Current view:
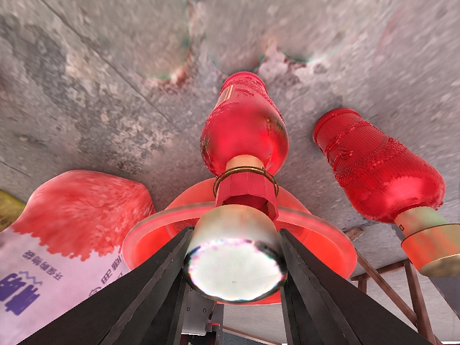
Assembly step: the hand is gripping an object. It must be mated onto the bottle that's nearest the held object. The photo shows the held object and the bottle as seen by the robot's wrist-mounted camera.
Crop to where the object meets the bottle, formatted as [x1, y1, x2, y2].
[140, 160, 310, 330]
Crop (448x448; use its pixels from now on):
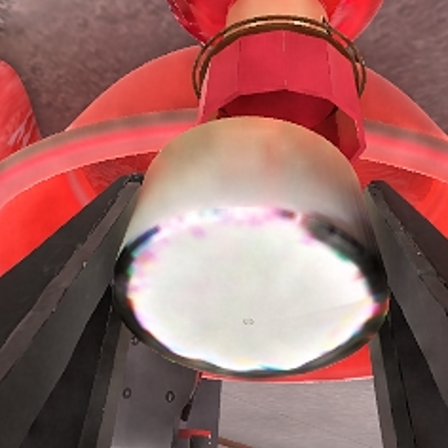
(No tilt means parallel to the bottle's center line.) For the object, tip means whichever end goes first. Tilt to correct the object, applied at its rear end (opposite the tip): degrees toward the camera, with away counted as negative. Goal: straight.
-13°
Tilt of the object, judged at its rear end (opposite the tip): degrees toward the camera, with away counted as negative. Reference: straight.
13°
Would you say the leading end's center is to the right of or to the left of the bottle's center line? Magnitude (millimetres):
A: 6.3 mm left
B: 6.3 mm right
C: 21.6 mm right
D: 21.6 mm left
A
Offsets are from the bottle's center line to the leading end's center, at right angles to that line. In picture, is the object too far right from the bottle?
No
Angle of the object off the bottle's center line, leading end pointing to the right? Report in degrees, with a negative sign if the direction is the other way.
-1
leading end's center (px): (250, 201)
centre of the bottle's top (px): (279, 144)
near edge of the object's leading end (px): (249, 113)
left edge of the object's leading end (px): (143, 199)
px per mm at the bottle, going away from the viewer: 2.6
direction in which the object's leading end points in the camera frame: [0.05, -0.46, 0.89]
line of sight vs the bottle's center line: 54°
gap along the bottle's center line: 14.9 mm
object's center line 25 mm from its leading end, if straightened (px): (246, 339)
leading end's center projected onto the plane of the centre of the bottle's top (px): (252, 142)
